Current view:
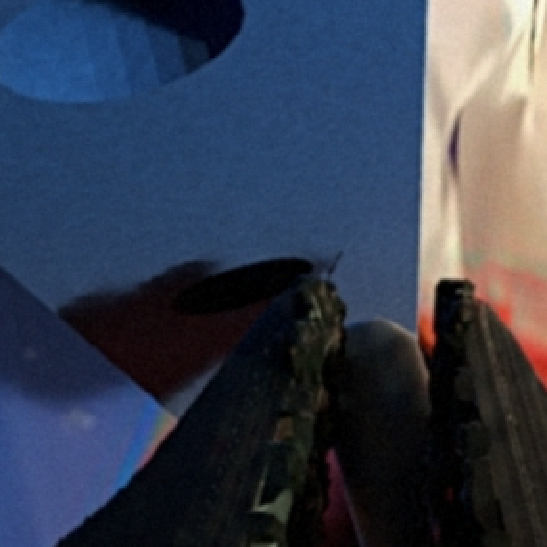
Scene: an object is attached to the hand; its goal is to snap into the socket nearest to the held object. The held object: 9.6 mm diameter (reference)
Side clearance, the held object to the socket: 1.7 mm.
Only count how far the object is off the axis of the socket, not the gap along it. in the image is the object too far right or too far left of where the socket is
too far right
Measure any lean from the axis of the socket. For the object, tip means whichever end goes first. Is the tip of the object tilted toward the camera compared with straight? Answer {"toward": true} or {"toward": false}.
{"toward": true}
